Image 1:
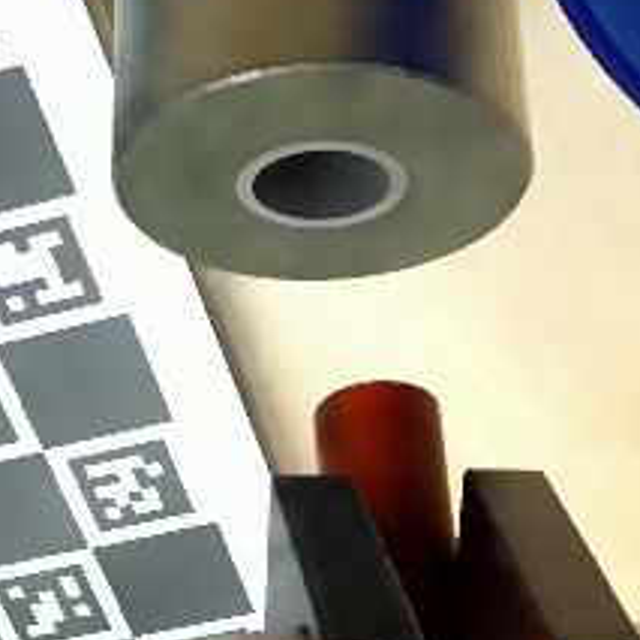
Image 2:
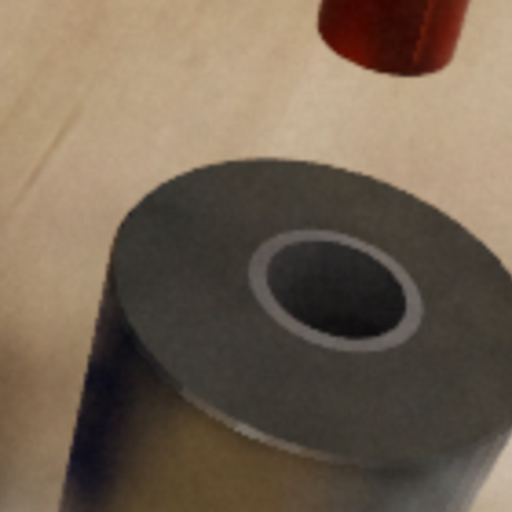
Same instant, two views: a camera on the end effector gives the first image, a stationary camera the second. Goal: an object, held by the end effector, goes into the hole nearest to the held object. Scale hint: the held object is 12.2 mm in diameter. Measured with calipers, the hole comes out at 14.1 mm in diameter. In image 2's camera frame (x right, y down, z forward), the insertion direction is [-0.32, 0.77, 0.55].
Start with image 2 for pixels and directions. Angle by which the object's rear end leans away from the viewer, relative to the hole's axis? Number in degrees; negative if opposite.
-1
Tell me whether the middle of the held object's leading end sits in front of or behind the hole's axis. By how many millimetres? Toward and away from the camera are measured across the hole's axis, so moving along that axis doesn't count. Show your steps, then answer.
Image 2: leading end at [384, 43], hole at [337, 287]
Image 1: leading end at [376, 407], hole at [321, 186]
Let g be the gap along the axis, d the offset away from image 2's camera, and s the offset to the right in image 2
s ≈ -3.4 mm
In image 2 it looks 21.1 mm out along the axis: 0.78 g + 0.62 d + 0.01 s = 21.1
In image 1 it looks 4.5 mm across the axis (right is positive): 0.66 d - 0.75 s = 4.5
Solving: g = 24.7 mm, d = 3.0 mm
=> behind, 3.0 mm
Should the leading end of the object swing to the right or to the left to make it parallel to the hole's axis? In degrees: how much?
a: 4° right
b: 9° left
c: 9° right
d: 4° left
d
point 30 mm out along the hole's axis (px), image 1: [331, 461]
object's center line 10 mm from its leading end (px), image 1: [385, 503]
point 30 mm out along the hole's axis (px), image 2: [437, 15]
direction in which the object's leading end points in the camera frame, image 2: [-0.24, 0.78, 0.58]
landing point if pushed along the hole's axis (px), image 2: [310, 258]
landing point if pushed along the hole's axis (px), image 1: [365, 183]
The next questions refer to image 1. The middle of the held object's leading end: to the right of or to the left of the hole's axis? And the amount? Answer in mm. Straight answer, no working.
right, 4.5 mm
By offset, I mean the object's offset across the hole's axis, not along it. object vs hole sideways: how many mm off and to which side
4.5 mm, right
